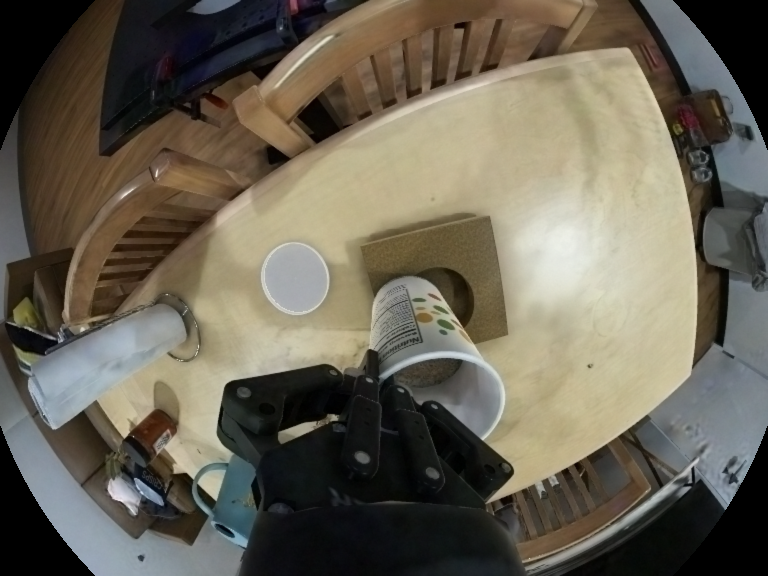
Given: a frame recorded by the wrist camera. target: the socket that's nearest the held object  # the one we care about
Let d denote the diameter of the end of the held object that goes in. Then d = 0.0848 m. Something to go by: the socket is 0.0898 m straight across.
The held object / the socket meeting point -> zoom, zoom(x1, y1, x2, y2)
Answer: zoom(310, 200, 560, 450)
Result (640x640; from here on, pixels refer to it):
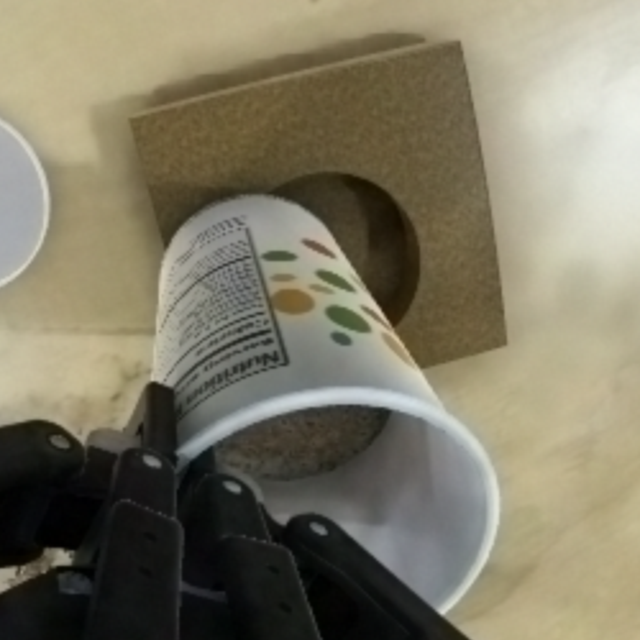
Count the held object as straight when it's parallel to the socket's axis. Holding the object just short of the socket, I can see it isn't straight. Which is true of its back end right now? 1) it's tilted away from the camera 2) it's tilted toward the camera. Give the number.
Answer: 1
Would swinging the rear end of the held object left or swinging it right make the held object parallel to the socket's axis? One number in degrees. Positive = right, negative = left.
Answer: -2
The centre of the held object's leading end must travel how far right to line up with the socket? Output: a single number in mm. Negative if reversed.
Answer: 34
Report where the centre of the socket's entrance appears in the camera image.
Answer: (327, 269)
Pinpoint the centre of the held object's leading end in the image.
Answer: (252, 286)
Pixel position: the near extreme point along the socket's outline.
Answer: (302, 175)
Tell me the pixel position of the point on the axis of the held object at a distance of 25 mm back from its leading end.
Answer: (258, 308)
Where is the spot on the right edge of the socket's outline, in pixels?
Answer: (421, 243)
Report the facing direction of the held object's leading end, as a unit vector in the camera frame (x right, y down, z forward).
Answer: [-0.01, -0.28, 0.96]
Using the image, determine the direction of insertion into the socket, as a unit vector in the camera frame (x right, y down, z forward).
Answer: [0.05, -0.25, 0.97]
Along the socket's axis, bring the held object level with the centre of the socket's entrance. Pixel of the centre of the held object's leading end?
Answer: (252, 281)
